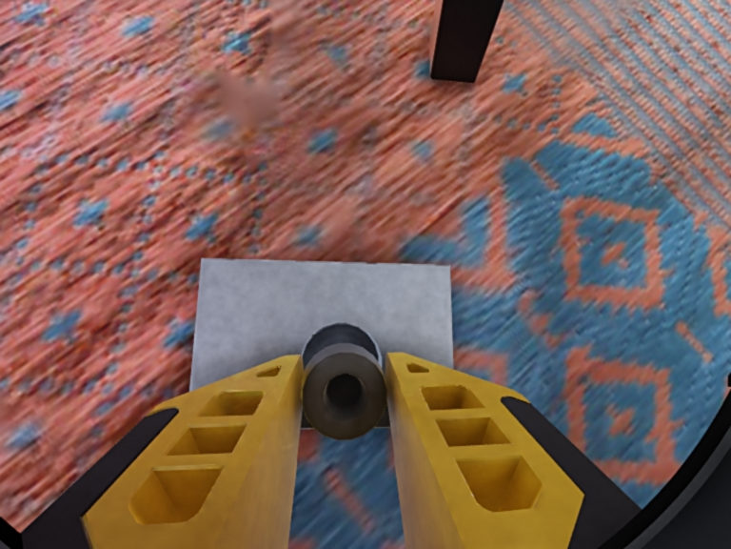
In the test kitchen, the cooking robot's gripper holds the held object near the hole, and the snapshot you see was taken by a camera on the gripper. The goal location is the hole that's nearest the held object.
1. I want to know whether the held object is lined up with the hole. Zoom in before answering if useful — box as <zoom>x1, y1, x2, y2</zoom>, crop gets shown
<zoom>220, 270, 420, 470</zoom>
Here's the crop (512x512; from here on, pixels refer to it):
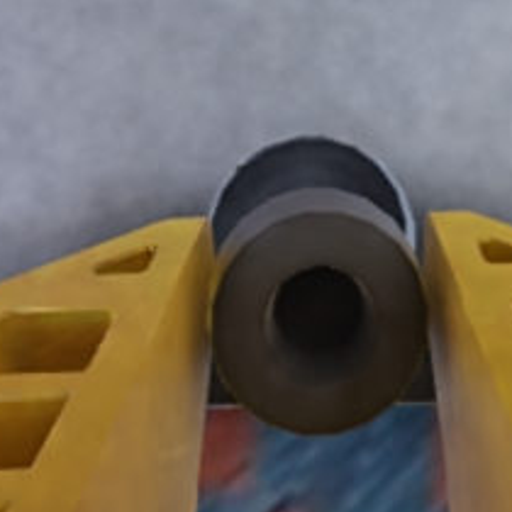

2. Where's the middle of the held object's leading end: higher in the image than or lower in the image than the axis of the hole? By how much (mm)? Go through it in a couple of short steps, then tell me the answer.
Leading end at x=316, y=294, hole at x=310, y=242
Gap along the axis ≈ 3.0 mm
Pushed straight in, it lands at x=315, y=290
Its miss has a component of 48.3 px toward the bottom of the picture
Scale that way ≈ 8.34 px/mm
Offset = 48.3 / 8.34 = 5.8 mm
Answer: Lower, 5.8 mm

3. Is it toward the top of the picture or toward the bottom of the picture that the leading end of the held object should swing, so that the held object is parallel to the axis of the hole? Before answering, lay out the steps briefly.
Leading end at x=316, y=294
10 mm back along its center line: x=319, y=315
If it were straight, that would be at x=318, y=308
The difference has a component of 7.0 px toward the bottom of the picture
At about 9.6 px/mm, that's 7.0 / 9.6 = 0.7 mm
Its back end leans asin(0.7 / 10) = 4° that way, so its leading end points toward the top of the picture
Answer: Down

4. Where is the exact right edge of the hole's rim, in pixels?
x=416, y=241

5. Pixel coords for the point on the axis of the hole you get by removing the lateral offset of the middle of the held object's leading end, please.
x=311, y=244
